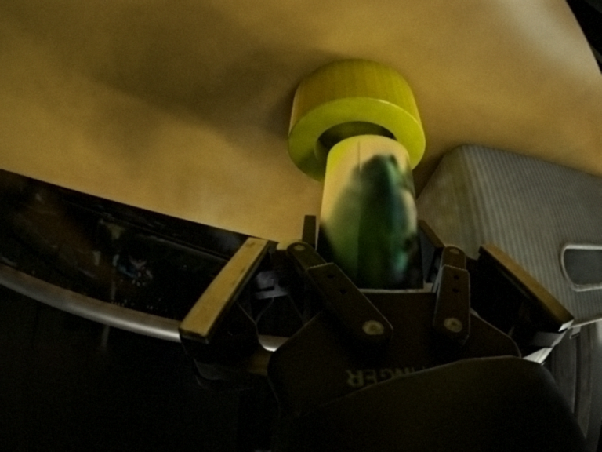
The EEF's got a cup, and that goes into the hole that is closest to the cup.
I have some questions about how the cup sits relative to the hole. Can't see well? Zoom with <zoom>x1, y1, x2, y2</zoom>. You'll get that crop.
<zoom>250, 30, 550, 330</zoom>
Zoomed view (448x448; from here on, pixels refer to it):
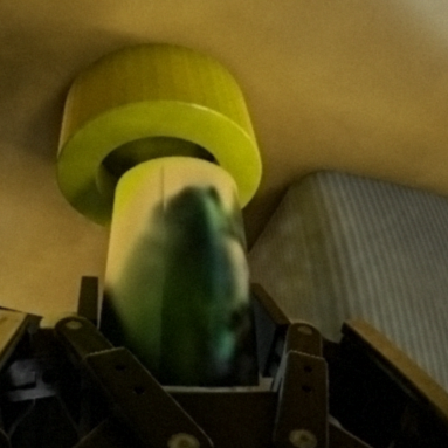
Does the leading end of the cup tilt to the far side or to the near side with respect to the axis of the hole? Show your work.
If it were straight, the cup would be seen about 50° from end-on
It's seen about 60° from end-on
Its tail end leans 60 - 50 = 10° to the far side, so its leading end points to the near side
So: Near side
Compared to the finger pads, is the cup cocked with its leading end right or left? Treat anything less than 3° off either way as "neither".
neither
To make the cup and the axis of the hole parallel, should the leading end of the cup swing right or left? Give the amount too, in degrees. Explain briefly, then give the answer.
Leading end at (176, 185)
50 mm back along its center line: (177, 300)
If it were straight, that would be at (182, 292)
The difference has a component of 4.7 px left
At about 2.66 px/mm, that's 4.7 / 2.66 = 1.8 mm
Its tail end leans asin(1.8 / 50) = 2° that way, so its leading end points right
So: Left, 2°
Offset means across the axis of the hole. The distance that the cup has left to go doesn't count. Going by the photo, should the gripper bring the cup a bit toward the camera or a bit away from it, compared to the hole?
A bit away from the camera, 2.8 mm.
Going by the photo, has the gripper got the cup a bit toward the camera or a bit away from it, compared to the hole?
A bit toward the camera, 2.8 mm.
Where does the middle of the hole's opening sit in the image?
(159, 182)
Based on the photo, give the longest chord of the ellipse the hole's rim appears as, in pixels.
126 px
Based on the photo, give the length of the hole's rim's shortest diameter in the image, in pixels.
82 px
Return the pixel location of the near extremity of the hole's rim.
(154, 136)
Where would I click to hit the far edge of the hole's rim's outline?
(162, 218)
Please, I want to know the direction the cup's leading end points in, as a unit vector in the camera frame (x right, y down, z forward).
[0.07, -0.97, 0.25]
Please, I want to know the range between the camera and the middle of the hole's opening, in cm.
18.3 cm
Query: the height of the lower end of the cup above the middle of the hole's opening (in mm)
4.7 mm
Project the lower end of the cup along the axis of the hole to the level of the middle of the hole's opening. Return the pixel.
(175, 177)
